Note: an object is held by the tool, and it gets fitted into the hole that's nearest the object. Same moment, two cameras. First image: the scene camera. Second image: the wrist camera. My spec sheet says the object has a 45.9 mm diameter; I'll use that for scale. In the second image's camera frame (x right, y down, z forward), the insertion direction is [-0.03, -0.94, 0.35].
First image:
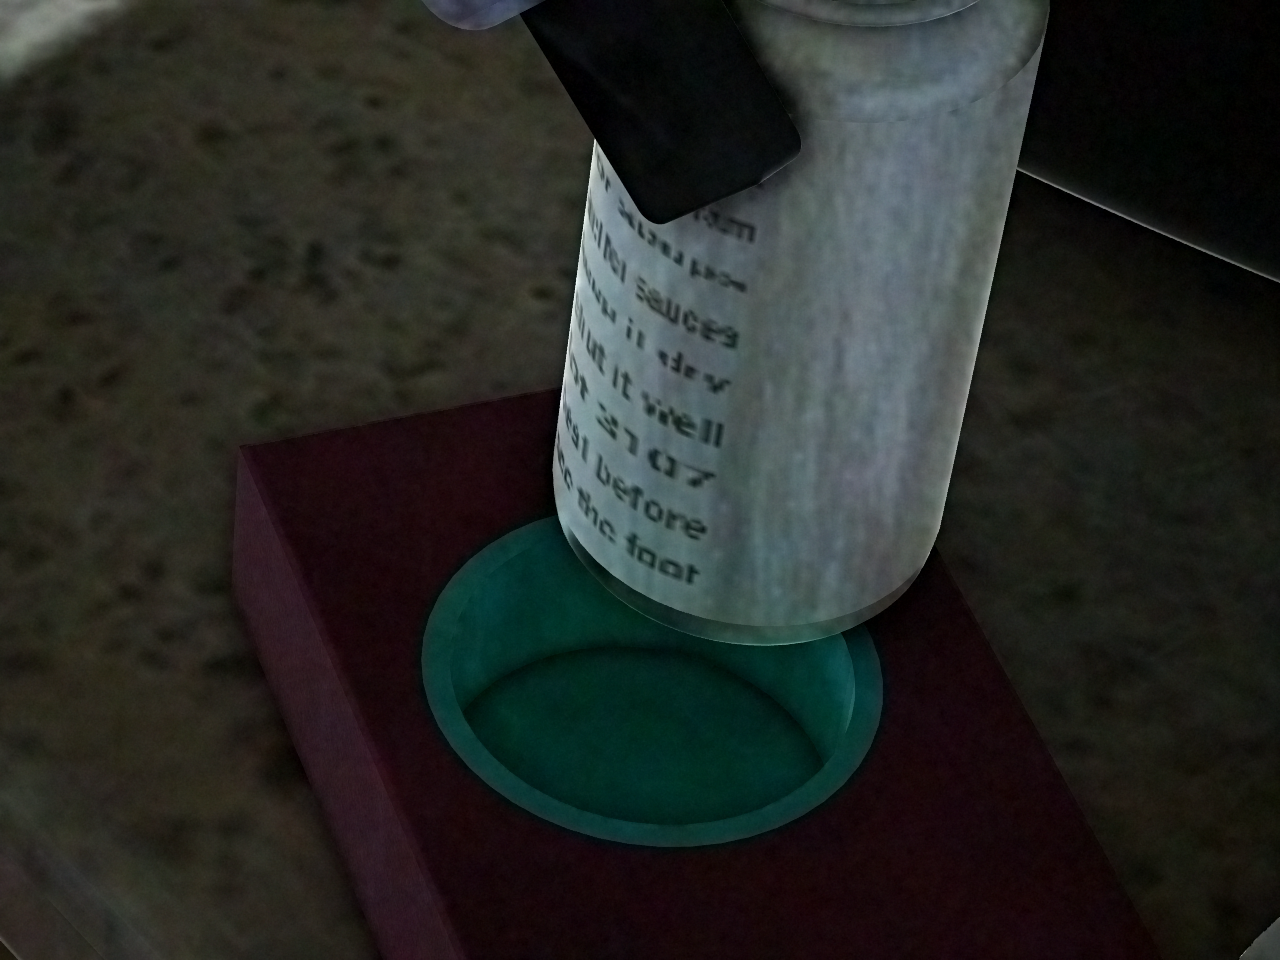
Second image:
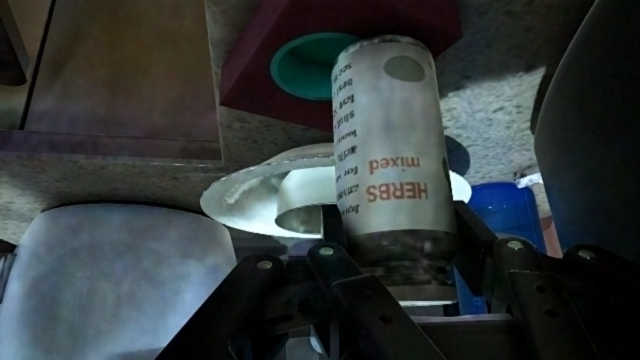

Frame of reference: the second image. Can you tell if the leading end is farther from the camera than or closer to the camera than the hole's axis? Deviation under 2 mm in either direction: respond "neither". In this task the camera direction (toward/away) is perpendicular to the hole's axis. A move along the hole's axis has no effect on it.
closer
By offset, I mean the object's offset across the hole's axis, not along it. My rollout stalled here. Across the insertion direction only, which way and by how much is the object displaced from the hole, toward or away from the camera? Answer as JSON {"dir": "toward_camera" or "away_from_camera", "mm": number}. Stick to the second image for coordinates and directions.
{"dir": "toward_camera", "mm": 4}
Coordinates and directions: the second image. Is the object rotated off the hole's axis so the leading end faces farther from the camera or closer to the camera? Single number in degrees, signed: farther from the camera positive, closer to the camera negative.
-1
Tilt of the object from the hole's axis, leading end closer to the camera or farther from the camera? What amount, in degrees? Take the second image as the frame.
1 degree closer
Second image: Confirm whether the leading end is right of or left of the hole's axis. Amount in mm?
25 mm right
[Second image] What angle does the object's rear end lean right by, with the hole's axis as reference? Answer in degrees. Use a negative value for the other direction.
0
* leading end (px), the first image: (742, 517)
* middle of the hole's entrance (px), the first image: (653, 670)
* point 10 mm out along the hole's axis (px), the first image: (661, 610)
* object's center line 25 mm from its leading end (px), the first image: (768, 365)
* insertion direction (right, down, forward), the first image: [-0.10, 0.71, 0.70]
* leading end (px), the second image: (381, 64)
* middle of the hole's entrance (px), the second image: (326, 70)
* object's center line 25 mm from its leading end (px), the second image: (385, 112)
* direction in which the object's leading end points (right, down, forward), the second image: [-0.02, -0.94, 0.34]
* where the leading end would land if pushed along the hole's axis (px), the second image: (380, 60)
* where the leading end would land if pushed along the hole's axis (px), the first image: (740, 529)
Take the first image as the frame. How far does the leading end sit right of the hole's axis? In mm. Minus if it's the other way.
8
